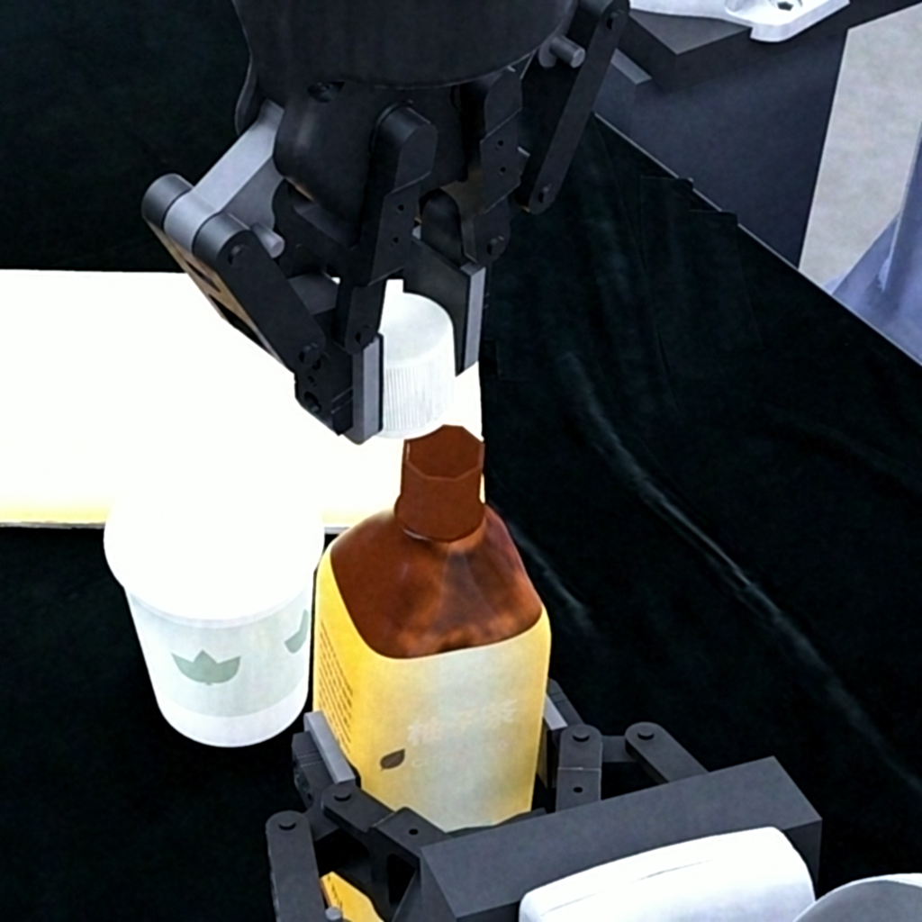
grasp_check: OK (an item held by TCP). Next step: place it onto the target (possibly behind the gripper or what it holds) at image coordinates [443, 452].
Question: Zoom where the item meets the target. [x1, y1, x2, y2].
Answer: [250, 250, 540, 540]
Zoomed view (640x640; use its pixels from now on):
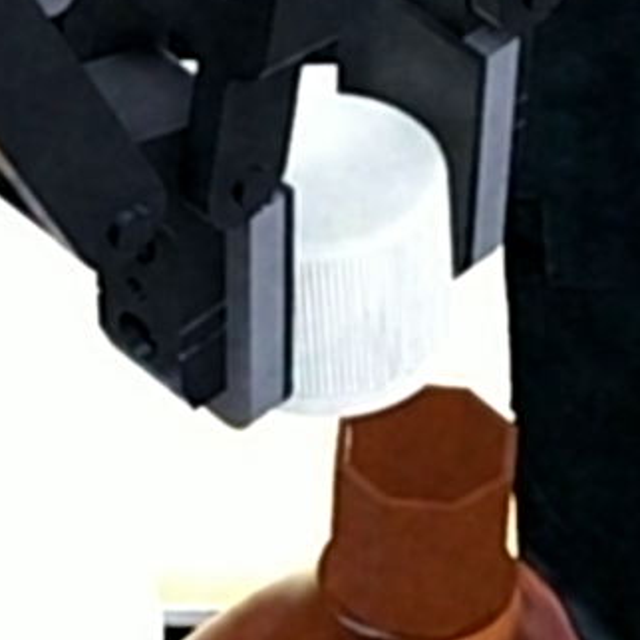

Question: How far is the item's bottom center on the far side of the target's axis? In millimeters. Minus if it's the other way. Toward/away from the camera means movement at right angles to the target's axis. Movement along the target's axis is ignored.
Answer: -3.0

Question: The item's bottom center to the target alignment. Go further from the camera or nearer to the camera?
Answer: further

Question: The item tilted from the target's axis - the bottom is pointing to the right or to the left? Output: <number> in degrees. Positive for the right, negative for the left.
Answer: 5

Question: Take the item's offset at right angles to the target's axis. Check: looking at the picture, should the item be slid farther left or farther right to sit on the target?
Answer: Farther right

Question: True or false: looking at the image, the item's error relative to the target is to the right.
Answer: False
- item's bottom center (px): (330, 333)
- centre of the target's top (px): (425, 445)
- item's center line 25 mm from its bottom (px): (319, 171)
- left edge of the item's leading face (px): (206, 334)
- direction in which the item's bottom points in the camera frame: [0.03, 0.72, 0.70]
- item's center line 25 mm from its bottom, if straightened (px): (337, 172)
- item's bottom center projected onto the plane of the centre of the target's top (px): (324, 456)
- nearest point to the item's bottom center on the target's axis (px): (434, 322)
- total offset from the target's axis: 12.5 mm
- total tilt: 5°
